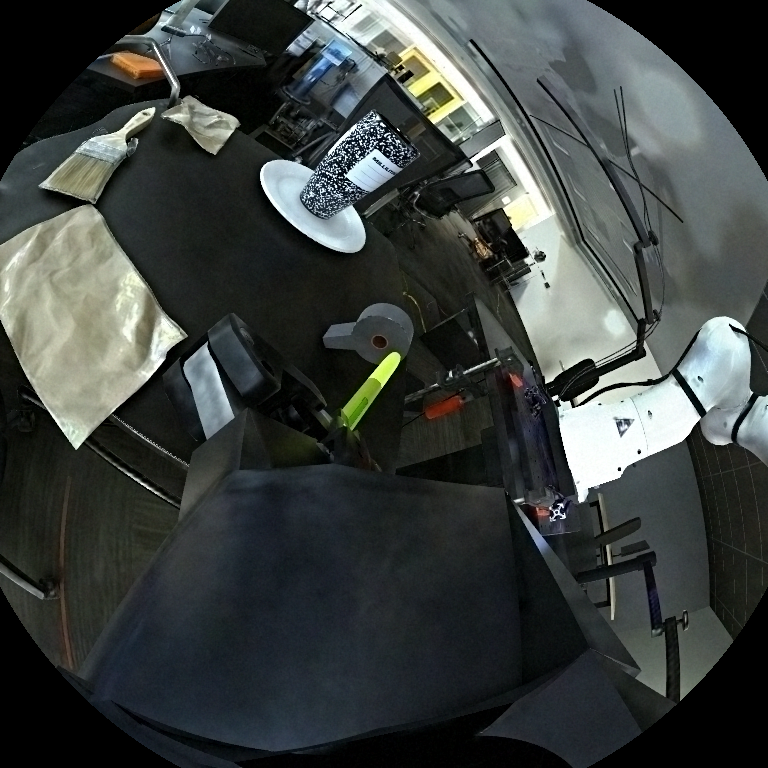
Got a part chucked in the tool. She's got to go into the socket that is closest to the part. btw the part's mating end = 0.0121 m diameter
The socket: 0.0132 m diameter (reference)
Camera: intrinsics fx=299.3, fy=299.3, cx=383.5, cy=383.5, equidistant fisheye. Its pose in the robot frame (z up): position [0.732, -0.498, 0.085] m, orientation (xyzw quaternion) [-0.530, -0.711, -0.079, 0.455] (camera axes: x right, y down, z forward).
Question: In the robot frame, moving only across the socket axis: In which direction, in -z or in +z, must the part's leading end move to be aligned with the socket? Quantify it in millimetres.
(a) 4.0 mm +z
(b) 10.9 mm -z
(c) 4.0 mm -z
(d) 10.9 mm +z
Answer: b
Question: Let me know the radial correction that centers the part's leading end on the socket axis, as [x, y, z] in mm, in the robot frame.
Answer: [-4.3, -13.5, -10.9]
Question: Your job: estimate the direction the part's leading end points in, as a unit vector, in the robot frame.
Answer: [-0.86, 0.51, -0.03]
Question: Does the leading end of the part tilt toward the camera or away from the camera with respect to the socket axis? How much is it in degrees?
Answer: away, 9 degrees
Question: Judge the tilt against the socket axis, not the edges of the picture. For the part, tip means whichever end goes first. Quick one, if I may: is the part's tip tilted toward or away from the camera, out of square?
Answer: Away
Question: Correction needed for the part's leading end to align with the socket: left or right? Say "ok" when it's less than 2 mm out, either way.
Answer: left
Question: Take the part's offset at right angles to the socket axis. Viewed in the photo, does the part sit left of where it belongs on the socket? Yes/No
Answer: No
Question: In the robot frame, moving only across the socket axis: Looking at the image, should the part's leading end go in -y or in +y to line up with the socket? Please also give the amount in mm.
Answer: -y, 13.5 mm
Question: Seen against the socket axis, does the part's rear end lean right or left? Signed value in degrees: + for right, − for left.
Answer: -10
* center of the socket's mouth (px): (379, 342)
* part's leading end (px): (395, 356)
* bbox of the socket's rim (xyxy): [372, 335, 386, 348]
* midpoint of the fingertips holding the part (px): (337, 434)
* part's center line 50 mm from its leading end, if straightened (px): (382, 396)
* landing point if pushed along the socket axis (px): (398, 347)
